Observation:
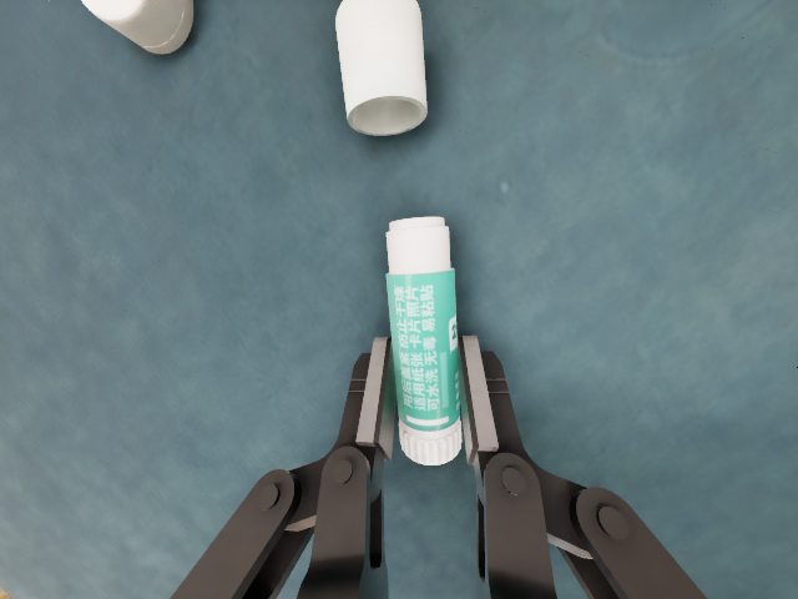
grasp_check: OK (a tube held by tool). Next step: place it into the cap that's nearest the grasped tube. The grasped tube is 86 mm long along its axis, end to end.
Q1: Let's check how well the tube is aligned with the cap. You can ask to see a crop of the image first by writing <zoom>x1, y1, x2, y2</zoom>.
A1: <zoom>110, 20, 580, 490</zoom>
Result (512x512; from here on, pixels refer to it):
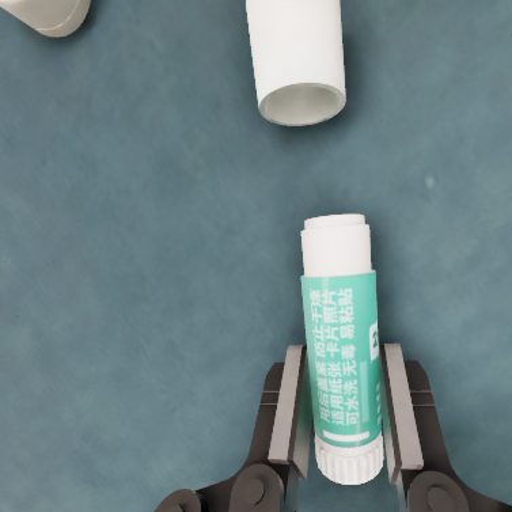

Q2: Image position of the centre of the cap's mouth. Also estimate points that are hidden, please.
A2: (302, 107)

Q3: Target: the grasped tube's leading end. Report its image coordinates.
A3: (334, 218)

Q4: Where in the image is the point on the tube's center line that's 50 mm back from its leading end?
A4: (343, 368)

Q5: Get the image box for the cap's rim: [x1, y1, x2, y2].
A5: [264, 86, 339, 124]

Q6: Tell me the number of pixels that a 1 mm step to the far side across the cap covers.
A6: 1.7

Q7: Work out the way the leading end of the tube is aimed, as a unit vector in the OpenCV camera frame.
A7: [-0.08, -0.98, -0.18]

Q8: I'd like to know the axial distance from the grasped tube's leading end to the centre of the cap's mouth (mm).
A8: 31.6 mm

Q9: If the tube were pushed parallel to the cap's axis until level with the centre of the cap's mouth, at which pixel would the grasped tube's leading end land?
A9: (325, 104)

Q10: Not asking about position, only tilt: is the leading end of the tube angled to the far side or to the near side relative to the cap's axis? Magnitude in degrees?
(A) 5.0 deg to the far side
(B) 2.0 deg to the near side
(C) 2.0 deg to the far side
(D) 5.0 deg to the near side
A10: C

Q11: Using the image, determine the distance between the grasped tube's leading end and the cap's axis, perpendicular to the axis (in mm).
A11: 6.6 mm
